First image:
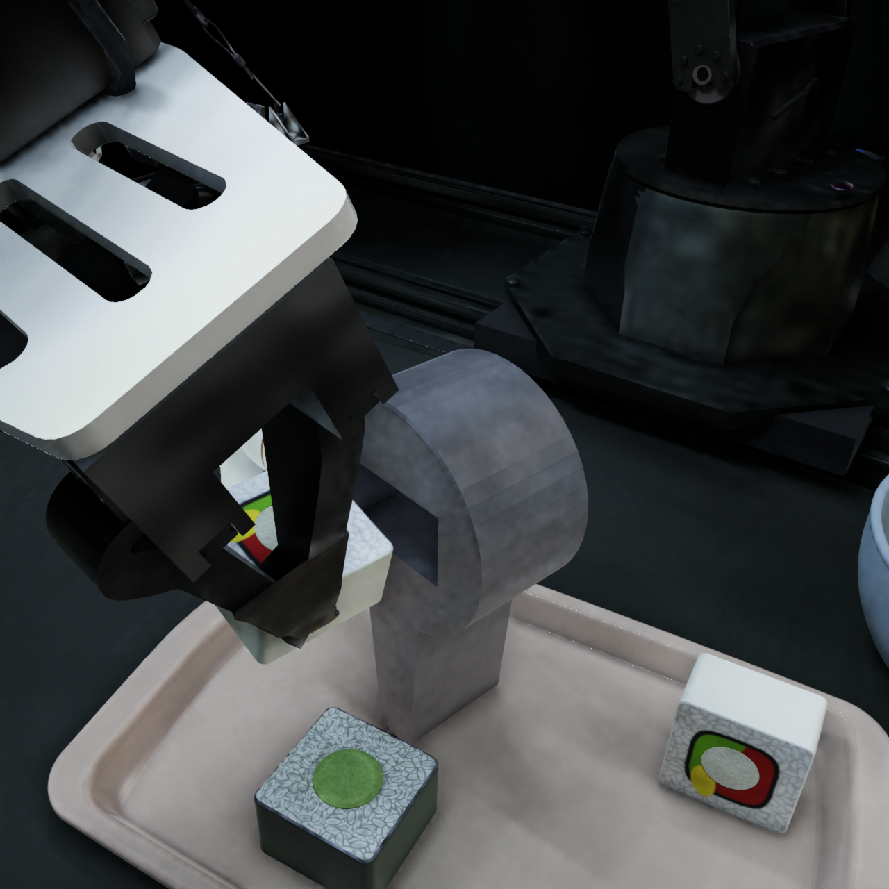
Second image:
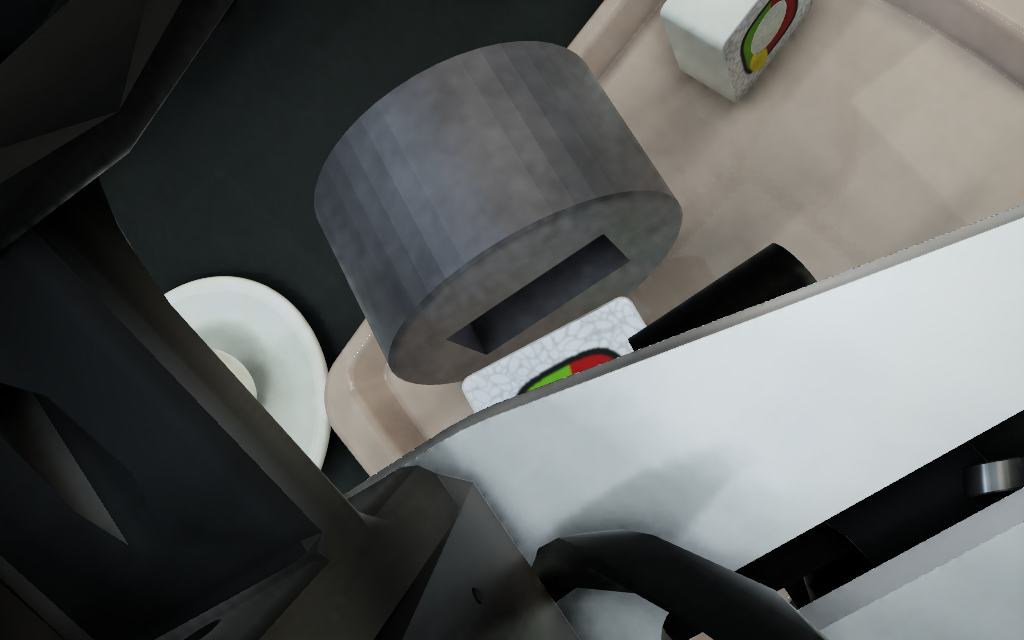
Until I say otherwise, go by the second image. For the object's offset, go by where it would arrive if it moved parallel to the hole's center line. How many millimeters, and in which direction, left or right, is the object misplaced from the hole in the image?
4.3 mm, left
